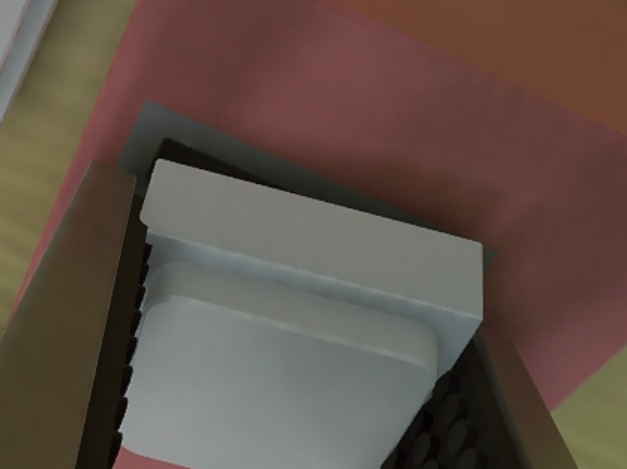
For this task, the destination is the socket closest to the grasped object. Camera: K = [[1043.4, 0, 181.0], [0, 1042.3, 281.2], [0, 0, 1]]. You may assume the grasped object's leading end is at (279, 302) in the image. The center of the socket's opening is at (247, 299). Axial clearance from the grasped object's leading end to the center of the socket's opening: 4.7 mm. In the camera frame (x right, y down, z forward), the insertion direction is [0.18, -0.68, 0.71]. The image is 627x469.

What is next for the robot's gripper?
Tilt the grasped object's tail end 4.4° closer to the camera, pivoting on its leading end. Twist it 10.4° clockwise, as seen from its tail end. Shift the grasped object 3 mm left and 5 mm farther from the camera. Then guide it straight in.
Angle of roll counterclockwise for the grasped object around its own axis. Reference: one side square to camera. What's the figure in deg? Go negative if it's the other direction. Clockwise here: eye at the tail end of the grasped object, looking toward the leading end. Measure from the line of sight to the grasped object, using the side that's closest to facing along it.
-8.2
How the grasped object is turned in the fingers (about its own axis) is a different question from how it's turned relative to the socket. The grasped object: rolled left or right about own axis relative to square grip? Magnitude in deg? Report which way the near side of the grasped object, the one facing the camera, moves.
11.8° left
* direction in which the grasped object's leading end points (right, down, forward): [0.18, -0.73, 0.65]
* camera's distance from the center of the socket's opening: 11.5 cm
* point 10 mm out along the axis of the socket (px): (234, 366)
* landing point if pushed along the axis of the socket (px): (284, 272)
